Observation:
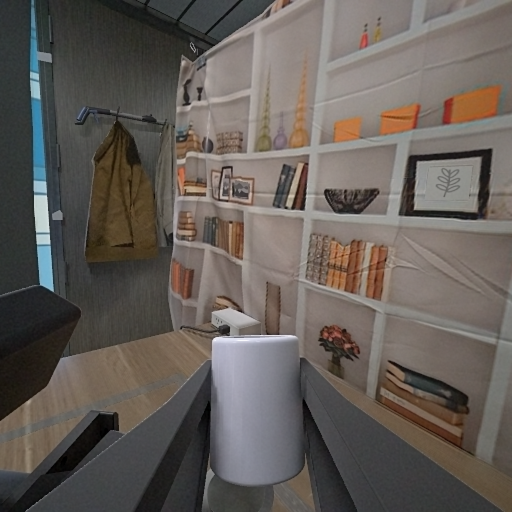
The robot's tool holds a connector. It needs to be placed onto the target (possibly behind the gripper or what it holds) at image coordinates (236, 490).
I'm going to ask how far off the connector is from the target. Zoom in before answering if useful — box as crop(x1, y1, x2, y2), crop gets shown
crop(100, 222, 390, 512)
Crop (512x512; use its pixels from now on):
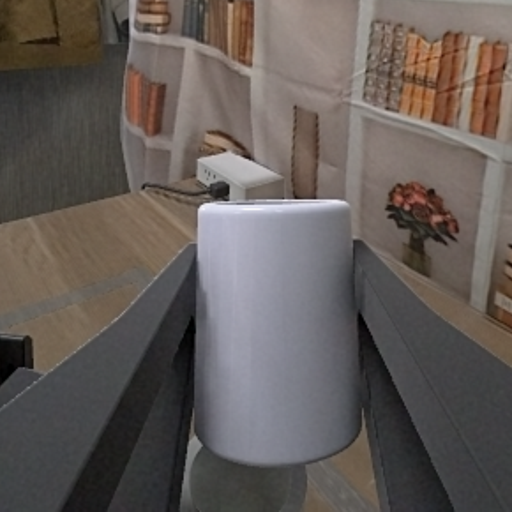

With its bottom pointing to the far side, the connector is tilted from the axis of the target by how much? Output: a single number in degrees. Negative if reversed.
-23

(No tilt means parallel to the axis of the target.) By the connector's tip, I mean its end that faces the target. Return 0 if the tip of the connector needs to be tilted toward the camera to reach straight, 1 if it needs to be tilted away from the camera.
1

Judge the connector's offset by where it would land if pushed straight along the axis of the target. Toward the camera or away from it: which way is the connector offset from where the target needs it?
Away

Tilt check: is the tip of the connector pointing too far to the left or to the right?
right

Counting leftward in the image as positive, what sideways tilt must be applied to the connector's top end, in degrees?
-3°

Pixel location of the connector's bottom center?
(278, 423)

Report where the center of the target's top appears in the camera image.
(240, 473)

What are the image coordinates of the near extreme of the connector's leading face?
(276, 470)

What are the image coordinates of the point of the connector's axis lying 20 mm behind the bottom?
(276, 312)

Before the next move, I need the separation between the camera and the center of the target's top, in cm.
12.5 cm

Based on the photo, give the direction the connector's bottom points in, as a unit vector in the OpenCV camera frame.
[0.02, 0.97, -0.25]

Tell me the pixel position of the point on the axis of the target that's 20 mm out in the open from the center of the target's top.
(244, 382)

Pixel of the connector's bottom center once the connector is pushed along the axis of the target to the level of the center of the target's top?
(276, 460)
